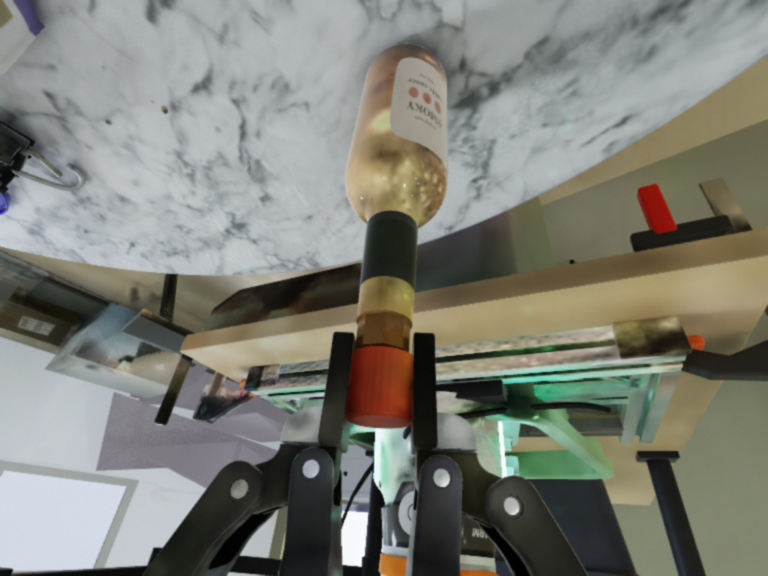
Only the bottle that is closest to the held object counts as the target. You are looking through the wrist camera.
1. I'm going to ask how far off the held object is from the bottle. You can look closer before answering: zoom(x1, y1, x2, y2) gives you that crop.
zoom(330, 310, 440, 420)
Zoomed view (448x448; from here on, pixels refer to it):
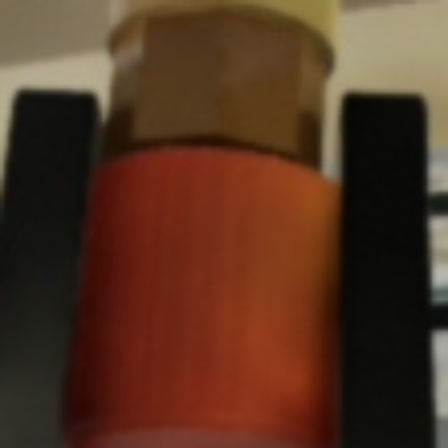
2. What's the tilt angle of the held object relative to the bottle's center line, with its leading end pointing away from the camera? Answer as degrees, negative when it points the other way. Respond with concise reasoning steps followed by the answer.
If it were straight, the held object would be seen about 68° from end-on
It's seen about 69° from end-on
Its tail end leans 69 - 68 = 1° farther from the camera, so its leading end points closer to the camera
Final answer: -1
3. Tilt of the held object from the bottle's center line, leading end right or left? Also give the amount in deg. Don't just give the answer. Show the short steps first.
Leading end at (220, 198)
20 mm back along its center line: (202, 437)
If it were straight, that would be at (201, 436)
The difference has a component of 1.3 px right
At about 12.62 px/mm, that's 1.3 / 12.62 = 0.1 mm
Its tail end leans asin(0.1 / 20) = 0° that way
Final answer: 0°
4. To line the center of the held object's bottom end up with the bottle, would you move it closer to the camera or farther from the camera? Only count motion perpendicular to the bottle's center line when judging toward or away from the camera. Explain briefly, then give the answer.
Leading end at (220, 198), bottle at (211, 180)
Gap along the axis ≈ 0.7 mm
Pushed straight on, it lands at (220, 190)
Its miss has a component of 9.7 px farther from the camera
Scale that way ≈ 4.54 px/mm
Offset = 9.7 / 4.54 = 2.1 mm
Final answer: Closer
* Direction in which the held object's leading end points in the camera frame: [0.07, -0.85, 0.53]
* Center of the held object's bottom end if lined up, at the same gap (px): (211, 188)
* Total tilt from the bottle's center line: 1°
